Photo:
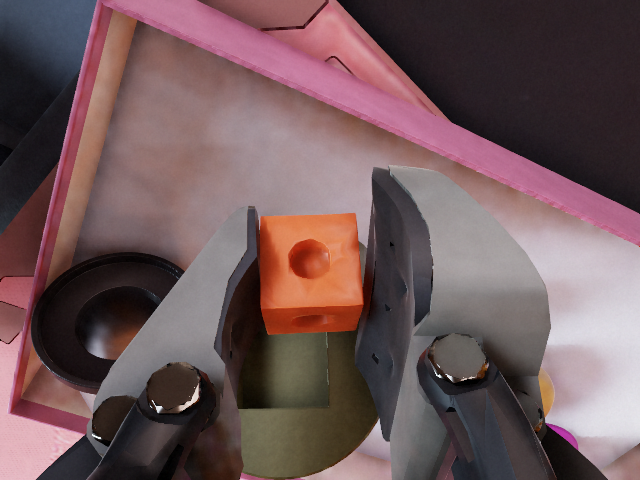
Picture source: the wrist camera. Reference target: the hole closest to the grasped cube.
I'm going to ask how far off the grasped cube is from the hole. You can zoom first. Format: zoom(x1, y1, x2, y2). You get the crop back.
zoom(170, 80, 500, 410)
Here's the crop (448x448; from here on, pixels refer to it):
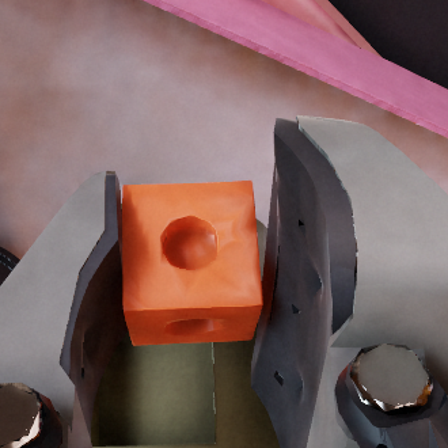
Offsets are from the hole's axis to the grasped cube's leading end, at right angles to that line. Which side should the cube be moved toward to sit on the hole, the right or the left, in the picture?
left
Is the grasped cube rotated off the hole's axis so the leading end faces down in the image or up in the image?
Down
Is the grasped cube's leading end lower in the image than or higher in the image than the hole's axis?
Higher
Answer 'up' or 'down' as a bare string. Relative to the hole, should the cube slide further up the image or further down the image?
down
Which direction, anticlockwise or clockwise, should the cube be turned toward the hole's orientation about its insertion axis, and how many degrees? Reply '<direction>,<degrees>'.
clockwise,1.5
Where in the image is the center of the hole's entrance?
[152, 381]
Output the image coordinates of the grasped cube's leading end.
[189, 286]
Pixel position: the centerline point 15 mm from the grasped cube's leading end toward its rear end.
[190, 254]
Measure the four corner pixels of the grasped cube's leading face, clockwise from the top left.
[130, 234], [243, 230], [252, 340], [132, 346]
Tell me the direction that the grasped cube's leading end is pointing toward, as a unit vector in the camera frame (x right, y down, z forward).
[-0.02, 0.40, 0.92]
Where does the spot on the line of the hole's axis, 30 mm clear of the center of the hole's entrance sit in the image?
[139, 357]
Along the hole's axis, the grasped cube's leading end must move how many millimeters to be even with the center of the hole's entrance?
Unclear from nearly end-on: roughly 8 to 24 mm. A side view would help.
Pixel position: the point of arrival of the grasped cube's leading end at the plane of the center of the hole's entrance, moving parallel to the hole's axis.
[192, 312]
